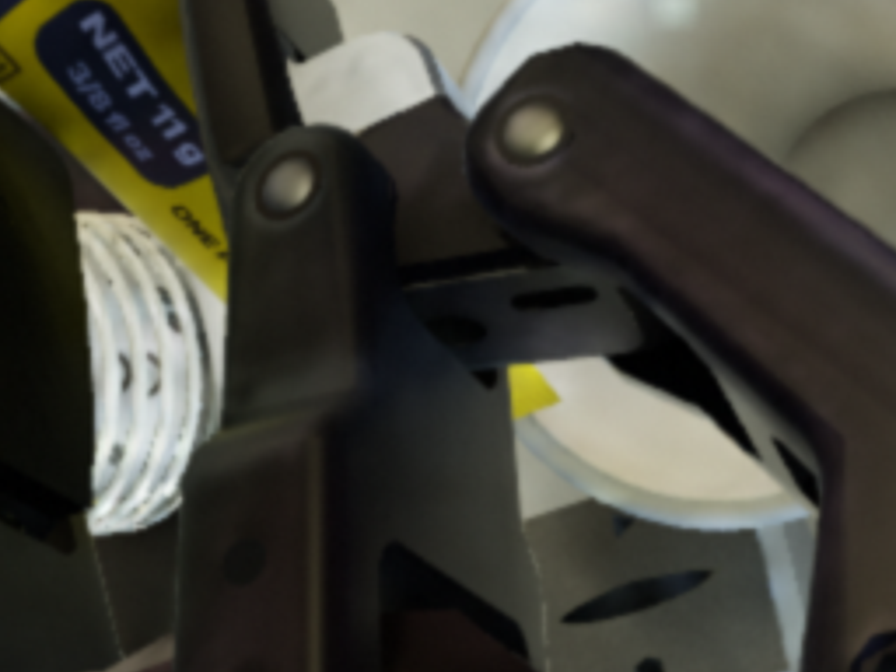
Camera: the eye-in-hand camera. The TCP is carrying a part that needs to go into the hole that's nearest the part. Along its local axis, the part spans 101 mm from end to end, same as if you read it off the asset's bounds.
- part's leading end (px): (470, 434)
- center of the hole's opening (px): (635, 596)
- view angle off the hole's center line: 27°
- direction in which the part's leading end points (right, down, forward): [0.56, 0.58, 0.60]
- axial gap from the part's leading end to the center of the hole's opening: 67.9 mm
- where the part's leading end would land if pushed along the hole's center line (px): (620, 587)

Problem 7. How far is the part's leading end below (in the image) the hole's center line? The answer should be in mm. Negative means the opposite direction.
-2.5

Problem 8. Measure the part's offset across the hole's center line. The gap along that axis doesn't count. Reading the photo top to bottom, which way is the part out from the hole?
Toward the top

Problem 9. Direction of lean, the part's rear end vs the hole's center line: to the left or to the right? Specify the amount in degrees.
1° left

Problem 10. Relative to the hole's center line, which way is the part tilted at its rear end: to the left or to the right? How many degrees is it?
1° left

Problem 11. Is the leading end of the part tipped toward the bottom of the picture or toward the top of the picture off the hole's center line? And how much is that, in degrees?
4° down

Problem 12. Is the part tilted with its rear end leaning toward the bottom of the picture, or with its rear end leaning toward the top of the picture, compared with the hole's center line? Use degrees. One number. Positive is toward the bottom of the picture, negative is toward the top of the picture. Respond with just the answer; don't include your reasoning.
-4
